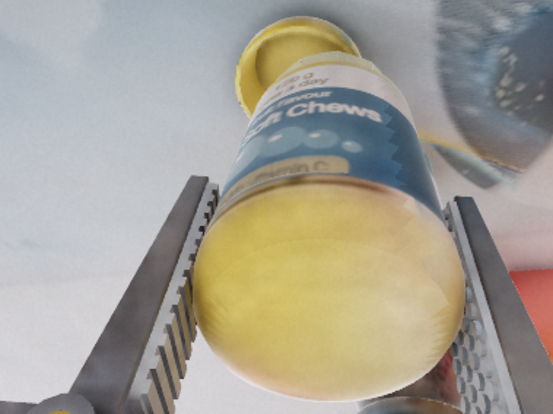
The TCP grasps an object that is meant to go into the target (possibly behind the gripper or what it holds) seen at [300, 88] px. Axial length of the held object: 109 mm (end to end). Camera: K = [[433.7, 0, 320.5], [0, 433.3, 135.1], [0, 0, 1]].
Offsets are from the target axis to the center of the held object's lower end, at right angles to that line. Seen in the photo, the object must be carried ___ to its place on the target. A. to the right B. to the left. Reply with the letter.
B
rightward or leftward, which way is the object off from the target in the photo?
rightward
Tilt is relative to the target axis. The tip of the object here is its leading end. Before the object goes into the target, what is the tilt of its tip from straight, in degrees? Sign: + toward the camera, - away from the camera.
-6.0°
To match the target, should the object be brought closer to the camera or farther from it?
Farther
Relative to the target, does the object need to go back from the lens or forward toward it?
Back from the lens, 1.8 mm.
